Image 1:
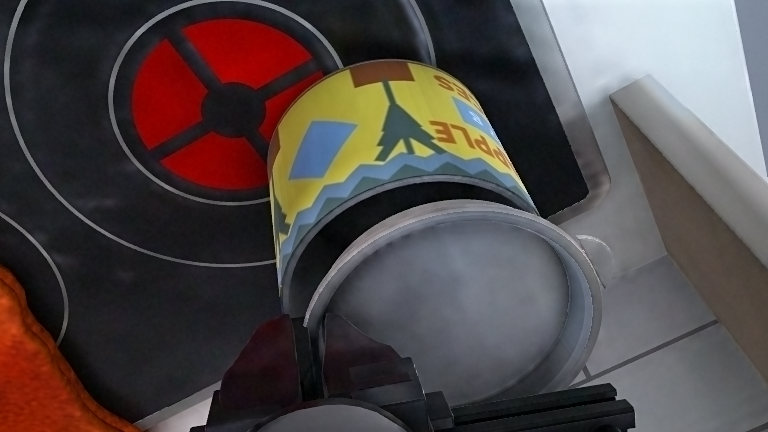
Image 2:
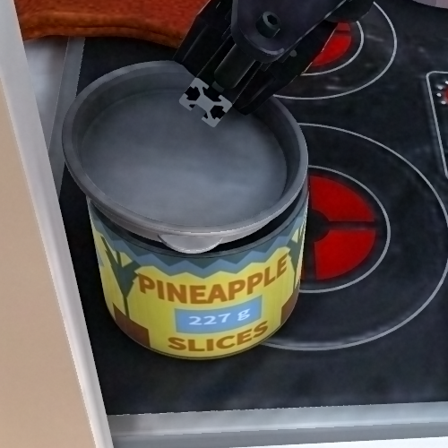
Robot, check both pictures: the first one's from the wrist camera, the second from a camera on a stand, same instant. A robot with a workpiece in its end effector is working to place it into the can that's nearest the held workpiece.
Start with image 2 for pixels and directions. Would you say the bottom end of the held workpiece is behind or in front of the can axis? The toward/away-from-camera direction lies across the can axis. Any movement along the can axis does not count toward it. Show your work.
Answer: Image 2: leading end at [187, 164], can at [200, 173]
Image 1: leading end at [445, 311], can at [419, 287]
Let g be the gap along the axis, d the offset away from image 2's camera, and s the offset to the right in image 2
s ≈ -3.5 mm
In image 2 it looks 2.6 mm out along the axis: 0.69 g + 0.72 d + 0.01 s = 2.6
In image 1 it looks 4.0 mm across the axis (right is positive): -0.96 d - 0.29 s = 4.0
Solving: g = 7.1 mm, d = -3.1 mm
=> In front
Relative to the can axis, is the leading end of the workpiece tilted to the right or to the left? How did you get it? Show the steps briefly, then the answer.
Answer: Leading end at [187, 164]
10 mm back along its center line: [190, 140]
If it were straight, that would be at [186, 139]
The difference has a component of 4.5 px to the right
At about 3.82 px/mm, that's 4.5 / 3.82 = 1.2 mm
Its rear end leans asin(1.2 / 10) = 7° that way, so its leading end points to the left
=> Left
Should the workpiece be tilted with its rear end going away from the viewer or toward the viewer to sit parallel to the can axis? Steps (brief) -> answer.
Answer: If it were straight, the workpiece would be seen about 44° from end-on
It's seen about 43° from end-on
Its rear end leans 44 - 43 = 1° toward the viewer, so its leading end points away from the viewer
=> Away
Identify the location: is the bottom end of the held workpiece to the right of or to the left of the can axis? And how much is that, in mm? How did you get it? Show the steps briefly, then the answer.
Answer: Leading end at [187, 164], can at [200, 173]
Gap along the axis ≈ 7.2 mm
Pushed straight in, it lands at [188, 182]
Its miss has a component of 12.5 px to the left
Scale that way ≈ 3.6 px/mm
Offset = 12.5 / 3.6 = 3.5 mm
=> 3.5 mm left
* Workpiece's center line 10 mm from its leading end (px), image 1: [455, 341]
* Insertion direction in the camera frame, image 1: [-0.17, -0.61, 0.77]
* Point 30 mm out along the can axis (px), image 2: [197, 95]
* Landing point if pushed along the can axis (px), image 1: [438, 289]
